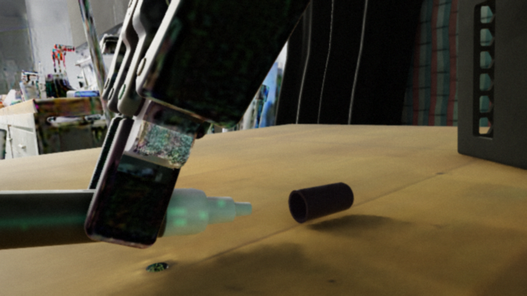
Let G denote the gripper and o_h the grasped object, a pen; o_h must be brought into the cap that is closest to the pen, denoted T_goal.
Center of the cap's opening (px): (298, 206)
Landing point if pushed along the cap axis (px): (296, 198)
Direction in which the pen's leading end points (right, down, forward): [0.87, 0.04, 0.49]
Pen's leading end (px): (249, 208)
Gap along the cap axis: 23.1 mm
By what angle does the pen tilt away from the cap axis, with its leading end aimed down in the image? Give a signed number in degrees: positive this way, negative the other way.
8.7
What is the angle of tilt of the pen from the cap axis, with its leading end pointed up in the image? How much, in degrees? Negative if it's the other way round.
-8.7
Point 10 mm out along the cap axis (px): (278, 211)
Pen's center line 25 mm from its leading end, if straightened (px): (189, 222)
